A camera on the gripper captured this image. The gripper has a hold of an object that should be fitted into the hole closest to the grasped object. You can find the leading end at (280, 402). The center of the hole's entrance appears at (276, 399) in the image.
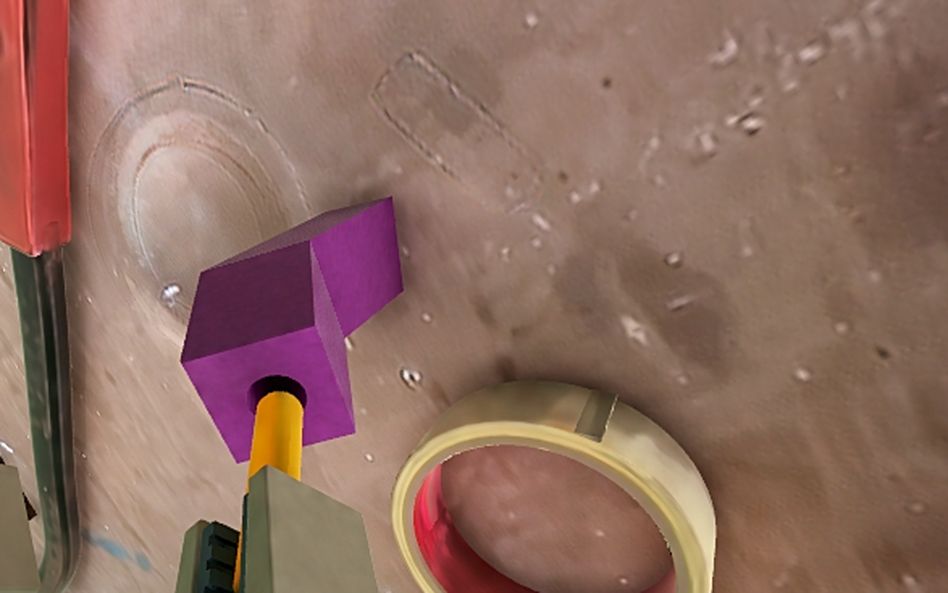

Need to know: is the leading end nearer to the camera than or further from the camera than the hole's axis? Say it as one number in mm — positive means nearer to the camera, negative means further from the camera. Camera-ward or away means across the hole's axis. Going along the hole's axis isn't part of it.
+3

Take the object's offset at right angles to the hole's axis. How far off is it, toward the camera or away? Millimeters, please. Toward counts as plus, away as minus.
+3 mm

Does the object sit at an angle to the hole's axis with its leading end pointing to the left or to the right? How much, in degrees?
3° right

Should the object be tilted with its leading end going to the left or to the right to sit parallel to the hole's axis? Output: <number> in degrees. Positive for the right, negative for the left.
-3

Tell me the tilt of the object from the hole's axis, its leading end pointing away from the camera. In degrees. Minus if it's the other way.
+1
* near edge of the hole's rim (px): (277, 375)
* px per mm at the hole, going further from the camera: 3.7
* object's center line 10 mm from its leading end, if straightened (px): (279, 436)
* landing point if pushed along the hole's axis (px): (280, 387)
